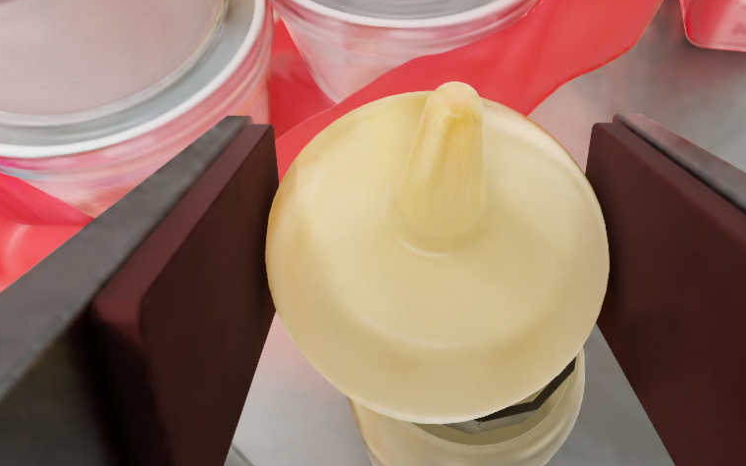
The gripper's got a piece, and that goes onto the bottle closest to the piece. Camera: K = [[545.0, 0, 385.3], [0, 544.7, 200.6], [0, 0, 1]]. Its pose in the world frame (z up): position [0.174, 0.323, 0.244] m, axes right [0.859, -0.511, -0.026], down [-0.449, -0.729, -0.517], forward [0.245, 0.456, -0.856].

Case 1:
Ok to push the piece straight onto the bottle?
Not yet. Tilt the piece's rear end 6.4° farther from the camera, pivoting on its leading end. Move the piece 8.9 mm right and 3.2 mm farther from the camera. Then guide it straight on.
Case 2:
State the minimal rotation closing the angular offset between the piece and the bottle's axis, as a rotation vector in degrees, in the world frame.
[-6, 3, 0]
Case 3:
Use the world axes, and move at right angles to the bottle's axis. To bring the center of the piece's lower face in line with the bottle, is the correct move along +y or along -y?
-y
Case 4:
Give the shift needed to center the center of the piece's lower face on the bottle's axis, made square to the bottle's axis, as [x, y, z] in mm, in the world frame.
[8.4, -4.2, 0.0]
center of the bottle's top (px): (477, 312)
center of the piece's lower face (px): (430, 265)
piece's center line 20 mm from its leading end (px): (438, 210)
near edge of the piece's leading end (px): (391, 418)
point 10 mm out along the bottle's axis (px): (484, 291)
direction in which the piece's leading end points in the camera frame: [0.03, 0.41, 0.91]
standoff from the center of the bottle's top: 21.9 mm
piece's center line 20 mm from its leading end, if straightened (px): (437, 191)
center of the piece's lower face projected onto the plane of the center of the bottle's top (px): (424, 316)
